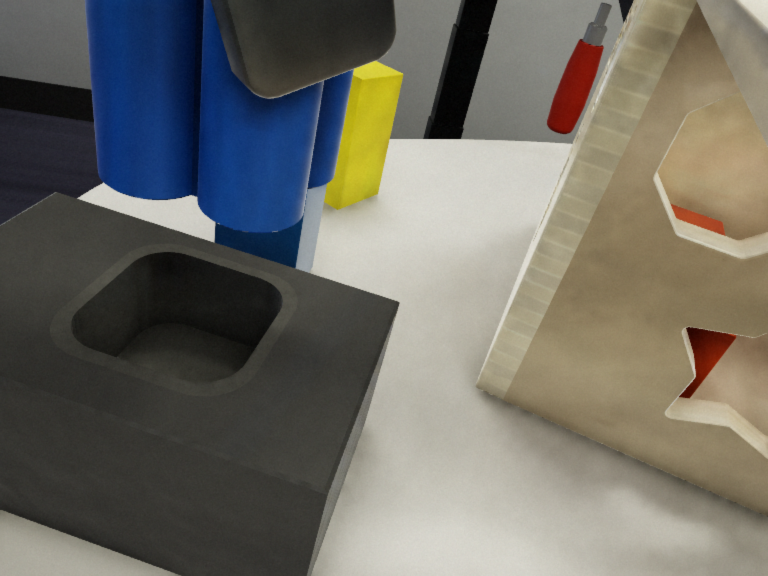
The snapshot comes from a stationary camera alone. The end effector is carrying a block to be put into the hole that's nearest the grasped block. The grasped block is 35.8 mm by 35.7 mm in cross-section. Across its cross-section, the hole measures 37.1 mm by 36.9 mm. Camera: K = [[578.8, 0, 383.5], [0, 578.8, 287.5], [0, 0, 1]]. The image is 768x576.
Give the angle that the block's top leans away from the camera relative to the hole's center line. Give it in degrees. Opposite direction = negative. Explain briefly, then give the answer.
Bottom at (226, 171)
10 mm back along its center line: (229, 120)
If it were straight, that would be at (229, 120)
The difference has a component of 0.1 px farther from the camera
At about 2.31 px/mm, that's 0.1 / 2.31 = 0.0 mm
Its top leans asin(0.0 / 10) = 0° that way
So: 0
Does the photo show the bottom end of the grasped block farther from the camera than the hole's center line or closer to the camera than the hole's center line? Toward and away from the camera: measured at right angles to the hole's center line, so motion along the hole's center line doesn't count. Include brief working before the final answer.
Bottom at (226, 171), hole at (185, 309)
Gap along the axis ≈ 35.4 mm
Pushed straight in, it lands at (219, 315)
Its miss has a component of 5.4 px closer to the camera
Scale that way ≈ 2.97 px/mm
Offset = 5.4 / 2.97 = 1.8 mm
So: closer
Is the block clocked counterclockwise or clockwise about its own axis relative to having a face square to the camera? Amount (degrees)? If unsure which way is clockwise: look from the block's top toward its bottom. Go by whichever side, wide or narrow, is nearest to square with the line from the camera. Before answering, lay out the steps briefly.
Across its bottom, its midline runs from (137, 143) to (317, 200)
Square to the camera, that would run from (121, 160) to (321, 182)
So it's rolled about 25° clockwise
So: 25° clockwise
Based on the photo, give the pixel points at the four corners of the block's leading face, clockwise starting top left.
(74, 180), (186, 115), (345, 165), (280, 246)
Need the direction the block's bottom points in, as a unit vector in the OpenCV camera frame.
[-0.21, 0.79, 0.58]
